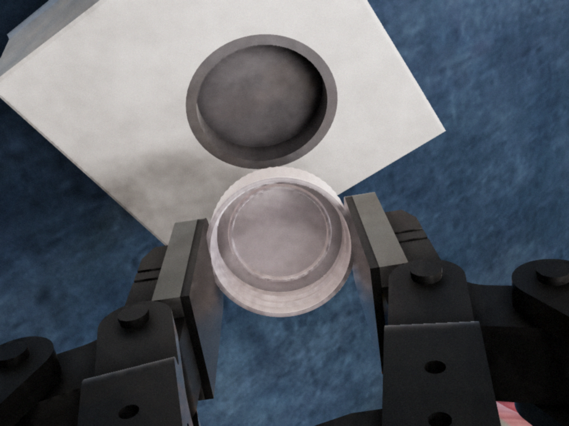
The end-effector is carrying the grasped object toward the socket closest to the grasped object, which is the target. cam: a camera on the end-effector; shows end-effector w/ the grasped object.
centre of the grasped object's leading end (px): (279, 231)
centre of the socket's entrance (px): (262, 106)
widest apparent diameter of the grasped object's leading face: 138 px
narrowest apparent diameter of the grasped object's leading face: 129 px
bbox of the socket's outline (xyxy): [196, 44, 327, 160]
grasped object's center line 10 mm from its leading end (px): (280, 247)
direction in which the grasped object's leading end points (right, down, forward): [-0.03, -0.31, 0.95]
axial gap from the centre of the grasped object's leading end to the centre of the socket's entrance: 30 mm
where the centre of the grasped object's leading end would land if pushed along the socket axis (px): (266, 159)
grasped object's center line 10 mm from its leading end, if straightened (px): (285, 260)
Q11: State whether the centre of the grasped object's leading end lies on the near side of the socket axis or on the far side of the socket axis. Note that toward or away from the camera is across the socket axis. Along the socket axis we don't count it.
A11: far side
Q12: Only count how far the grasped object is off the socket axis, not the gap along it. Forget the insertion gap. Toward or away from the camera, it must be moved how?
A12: Toward the camera
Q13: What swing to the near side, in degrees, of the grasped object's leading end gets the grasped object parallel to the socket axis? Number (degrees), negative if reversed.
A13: 21
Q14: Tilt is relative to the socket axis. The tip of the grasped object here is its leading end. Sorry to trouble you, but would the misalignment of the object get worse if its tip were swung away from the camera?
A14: Yes
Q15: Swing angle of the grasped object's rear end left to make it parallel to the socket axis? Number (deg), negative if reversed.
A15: -2
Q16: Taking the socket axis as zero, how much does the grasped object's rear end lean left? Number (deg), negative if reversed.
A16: 2
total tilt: 21°
